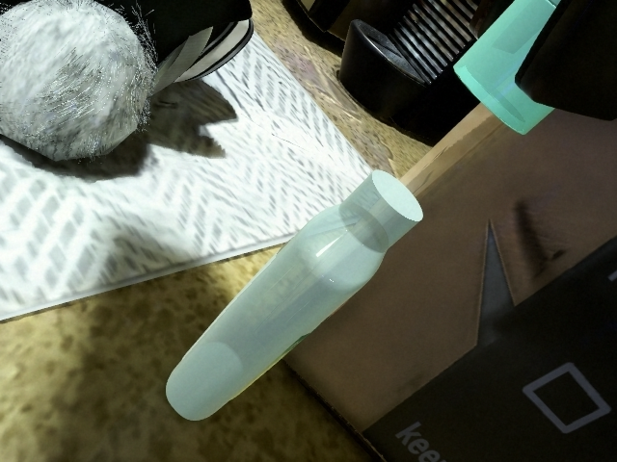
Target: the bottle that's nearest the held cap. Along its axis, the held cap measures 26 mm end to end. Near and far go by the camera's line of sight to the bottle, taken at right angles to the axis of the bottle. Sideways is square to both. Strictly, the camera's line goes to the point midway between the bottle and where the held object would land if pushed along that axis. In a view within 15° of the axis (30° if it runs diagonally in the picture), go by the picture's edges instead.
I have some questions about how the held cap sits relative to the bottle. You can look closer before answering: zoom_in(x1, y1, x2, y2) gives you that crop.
zoom_in(280, 40, 520, 280)
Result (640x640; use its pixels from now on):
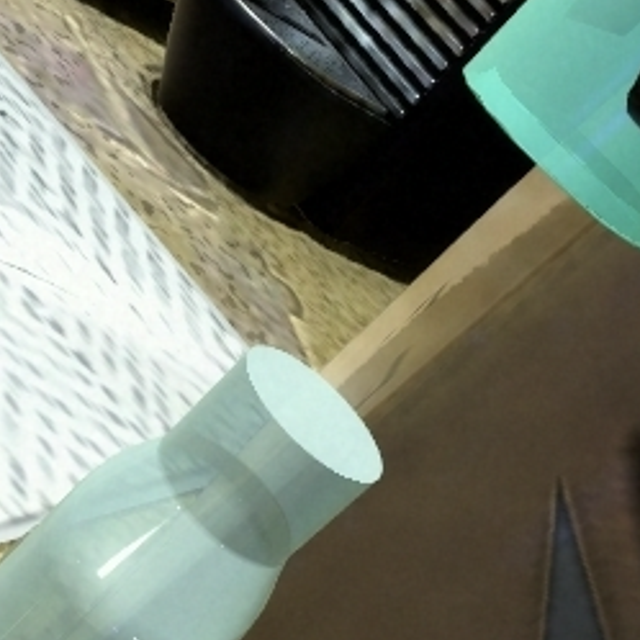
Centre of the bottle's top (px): (314, 412)
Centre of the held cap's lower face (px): (556, 160)
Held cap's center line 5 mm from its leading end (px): (603, 115)
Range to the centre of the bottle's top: 12.4 cm
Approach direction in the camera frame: [-0.59, 0.62, 0.51]
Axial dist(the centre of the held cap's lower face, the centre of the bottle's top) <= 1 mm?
No
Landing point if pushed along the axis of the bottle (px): (311, 398)
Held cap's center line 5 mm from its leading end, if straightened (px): (603, 115)
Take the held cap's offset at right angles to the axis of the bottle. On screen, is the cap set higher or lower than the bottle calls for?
higher
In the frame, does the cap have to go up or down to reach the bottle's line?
It has to go down in the frame.
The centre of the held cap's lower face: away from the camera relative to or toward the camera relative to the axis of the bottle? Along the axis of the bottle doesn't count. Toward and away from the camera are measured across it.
Away
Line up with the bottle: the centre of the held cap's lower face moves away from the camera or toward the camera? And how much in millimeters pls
Toward, 2 mm
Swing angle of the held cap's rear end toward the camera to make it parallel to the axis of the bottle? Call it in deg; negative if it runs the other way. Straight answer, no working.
0
